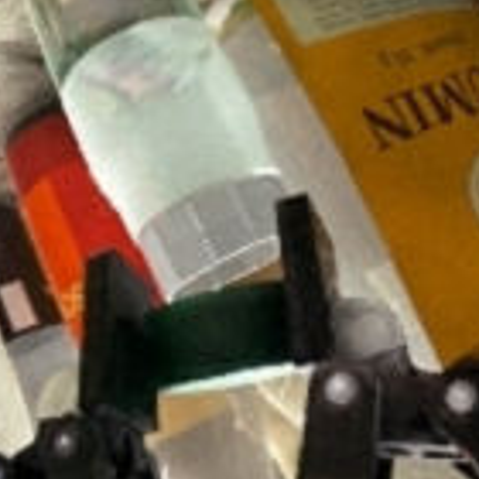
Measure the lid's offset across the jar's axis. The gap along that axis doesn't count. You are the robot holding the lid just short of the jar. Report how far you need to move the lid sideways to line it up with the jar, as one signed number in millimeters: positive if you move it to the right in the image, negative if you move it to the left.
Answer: +5 mm

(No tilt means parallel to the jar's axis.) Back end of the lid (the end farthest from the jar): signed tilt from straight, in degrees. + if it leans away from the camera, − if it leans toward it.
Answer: -6°

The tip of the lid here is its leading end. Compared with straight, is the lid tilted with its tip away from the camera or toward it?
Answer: It's tilted with its tip away from the camera.

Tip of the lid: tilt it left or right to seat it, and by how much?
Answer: Left by 14°

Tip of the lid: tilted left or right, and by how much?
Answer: Right by 14°

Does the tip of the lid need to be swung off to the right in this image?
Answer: No.
